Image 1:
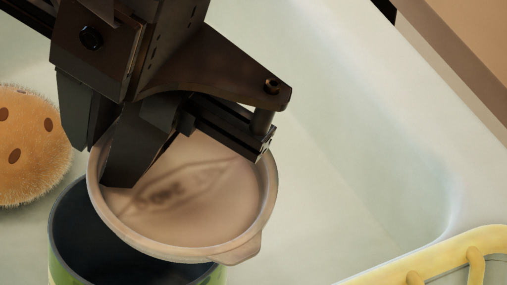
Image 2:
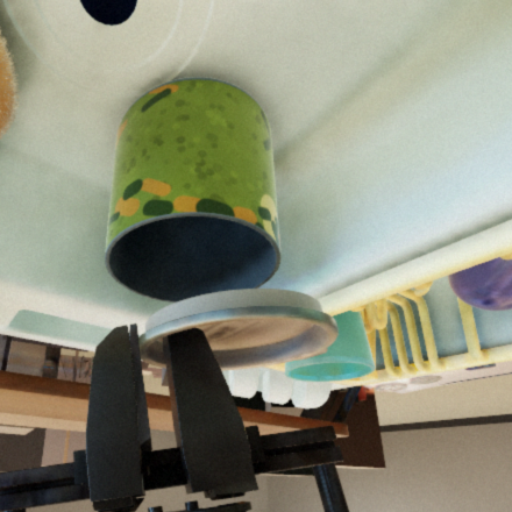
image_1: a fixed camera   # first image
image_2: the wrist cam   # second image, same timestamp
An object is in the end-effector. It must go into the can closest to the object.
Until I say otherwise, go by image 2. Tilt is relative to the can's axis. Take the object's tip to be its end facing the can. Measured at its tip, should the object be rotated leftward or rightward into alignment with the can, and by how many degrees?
Rightward, 5°
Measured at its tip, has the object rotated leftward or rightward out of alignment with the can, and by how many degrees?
Leftward, 5°
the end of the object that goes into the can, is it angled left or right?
left
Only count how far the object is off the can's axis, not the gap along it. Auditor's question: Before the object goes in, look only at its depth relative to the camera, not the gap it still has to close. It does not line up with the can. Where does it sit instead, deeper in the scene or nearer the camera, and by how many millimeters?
Nearer the camera, 1 mm
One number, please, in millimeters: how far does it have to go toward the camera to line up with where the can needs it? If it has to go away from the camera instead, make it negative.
-1 mm
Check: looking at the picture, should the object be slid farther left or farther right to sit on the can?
Farther left
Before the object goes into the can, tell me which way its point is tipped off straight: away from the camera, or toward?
Toward
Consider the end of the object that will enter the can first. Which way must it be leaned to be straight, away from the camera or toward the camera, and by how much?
Away from the camera, 3°
